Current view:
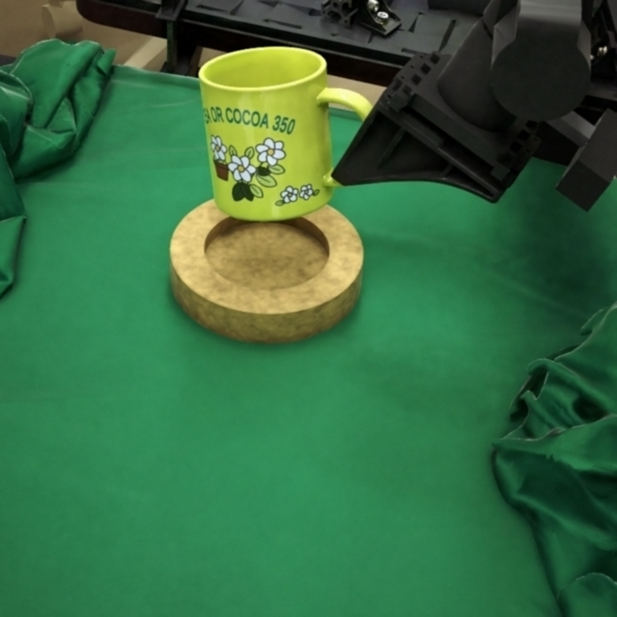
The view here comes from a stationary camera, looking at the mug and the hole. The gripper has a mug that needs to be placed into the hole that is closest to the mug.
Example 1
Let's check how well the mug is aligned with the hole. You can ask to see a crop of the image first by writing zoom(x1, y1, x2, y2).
zoom(110, 40, 420, 350)
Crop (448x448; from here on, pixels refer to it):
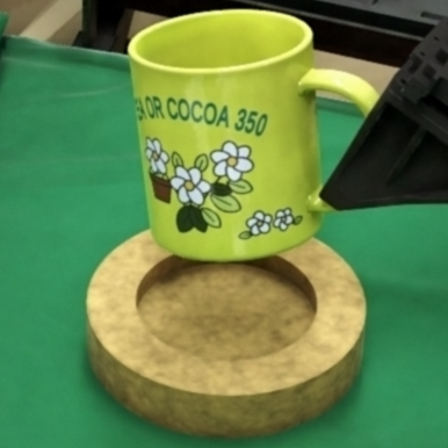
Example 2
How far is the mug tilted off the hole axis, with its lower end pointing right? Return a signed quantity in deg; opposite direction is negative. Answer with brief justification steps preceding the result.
Lower end at [237, 227]
50 mm back along its center line: [228, 130]
If it were straight, that would be at [241, 143]
The difference has a component of 12.7 px left
At about 2.12 px/mm, that's 12.7 / 2.12 = 6.0 mm
Its back end leans asin(6.0 / 50) = 7° that way, so its lower end points right
Final answer: 7
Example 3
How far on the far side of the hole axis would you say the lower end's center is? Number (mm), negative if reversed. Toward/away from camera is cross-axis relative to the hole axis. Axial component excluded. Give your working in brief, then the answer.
Lower end at [237, 227], hole at [226, 300]
Gap along the axis ≈ 47.3 mm
Pushed straight in, it lands at [235, 303]
Its miss has a component of 1.9 px towards the camera
Scale that way ≈ 1.29 px/mm
Offset = 1.9 / 1.29 = 1.5 mm
Final answer: -1.5
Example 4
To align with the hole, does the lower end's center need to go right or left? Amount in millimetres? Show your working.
Lower end at [237, 227], hole at [226, 300]
Gap along the axis ≈ 47.3 mm
Pushed straight in, it lands at [235, 303]
Its miss has a component of 8.4 px right
Scale that way ≈ 2.02 px/mm
Offset = 8.4 / 2.02 = 4.2 mm
Final answer: 4.2 mm left
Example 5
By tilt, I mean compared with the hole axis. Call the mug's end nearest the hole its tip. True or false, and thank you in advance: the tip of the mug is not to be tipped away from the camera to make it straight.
False
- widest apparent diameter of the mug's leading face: 171 px
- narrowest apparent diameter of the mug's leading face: 67 px
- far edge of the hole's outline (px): [228, 244]
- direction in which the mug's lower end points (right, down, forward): [0.08, 0.89, 0.46]
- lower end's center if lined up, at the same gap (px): [229, 225]
